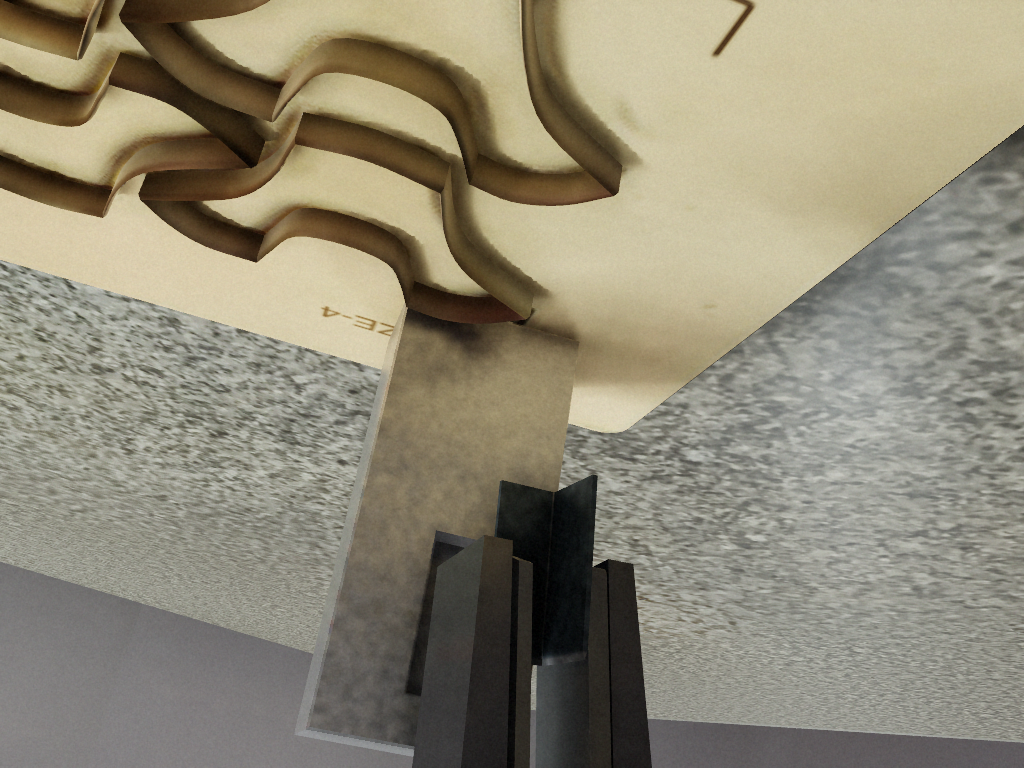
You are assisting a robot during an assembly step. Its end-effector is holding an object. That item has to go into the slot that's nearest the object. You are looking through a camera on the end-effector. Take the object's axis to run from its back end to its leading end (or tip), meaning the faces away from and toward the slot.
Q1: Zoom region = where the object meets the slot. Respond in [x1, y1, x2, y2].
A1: [370, 420, 710, 760]
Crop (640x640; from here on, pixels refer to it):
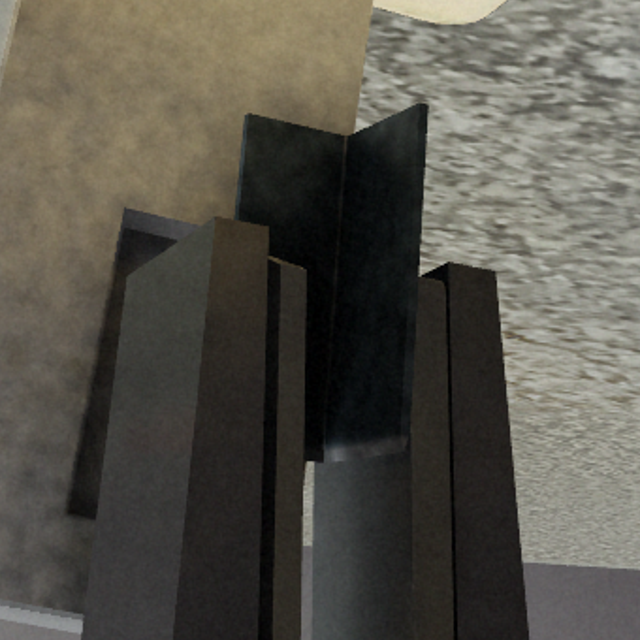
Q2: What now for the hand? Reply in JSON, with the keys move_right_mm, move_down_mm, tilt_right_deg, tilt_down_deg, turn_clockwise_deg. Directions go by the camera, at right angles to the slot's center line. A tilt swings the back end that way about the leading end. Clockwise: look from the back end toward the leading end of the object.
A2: {"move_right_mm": -1.1, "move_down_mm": 1.2, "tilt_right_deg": -9, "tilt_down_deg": -1, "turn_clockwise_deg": 4}
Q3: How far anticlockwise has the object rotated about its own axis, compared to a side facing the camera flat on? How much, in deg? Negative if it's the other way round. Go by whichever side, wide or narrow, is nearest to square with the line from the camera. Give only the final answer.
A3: -26.4
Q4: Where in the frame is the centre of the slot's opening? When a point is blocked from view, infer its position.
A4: (161, 369)
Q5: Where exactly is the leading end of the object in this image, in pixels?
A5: (284, 285)
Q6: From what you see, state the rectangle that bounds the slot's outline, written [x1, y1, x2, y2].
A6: [63, 207, 251, 541]
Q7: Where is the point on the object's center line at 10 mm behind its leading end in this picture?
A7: (348, 264)
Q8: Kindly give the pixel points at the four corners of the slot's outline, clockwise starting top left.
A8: (124, 207), (251, 237), (201, 541), (63, 514)
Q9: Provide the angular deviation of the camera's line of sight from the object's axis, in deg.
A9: 28.2°
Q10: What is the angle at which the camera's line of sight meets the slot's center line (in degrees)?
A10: 15.8°
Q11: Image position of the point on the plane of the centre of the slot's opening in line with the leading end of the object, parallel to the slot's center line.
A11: (173, 356)
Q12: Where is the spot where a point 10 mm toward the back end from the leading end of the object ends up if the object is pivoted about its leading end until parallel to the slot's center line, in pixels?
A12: (326, 258)
